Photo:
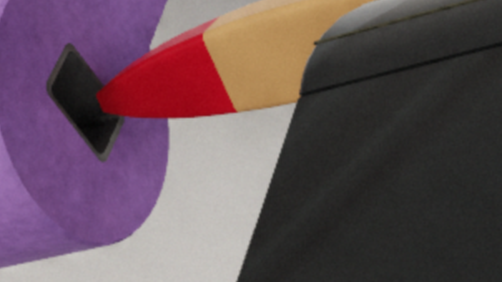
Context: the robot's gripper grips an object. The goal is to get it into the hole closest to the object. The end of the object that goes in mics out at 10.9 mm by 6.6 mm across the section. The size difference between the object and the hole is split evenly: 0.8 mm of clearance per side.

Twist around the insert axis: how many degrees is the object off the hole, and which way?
17°, clockwise
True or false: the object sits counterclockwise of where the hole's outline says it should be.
False.
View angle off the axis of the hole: 53°
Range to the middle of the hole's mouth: 22.0 cm
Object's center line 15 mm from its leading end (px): (198, 72)
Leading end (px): (106, 97)
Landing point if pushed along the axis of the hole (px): (104, 98)
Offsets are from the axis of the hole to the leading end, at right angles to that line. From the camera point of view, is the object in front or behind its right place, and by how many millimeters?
Behind, 4.2 mm
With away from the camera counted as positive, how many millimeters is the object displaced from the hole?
4.2 mm
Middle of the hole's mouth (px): (86, 102)
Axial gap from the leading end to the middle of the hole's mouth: 0.2 mm
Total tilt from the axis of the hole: 0°
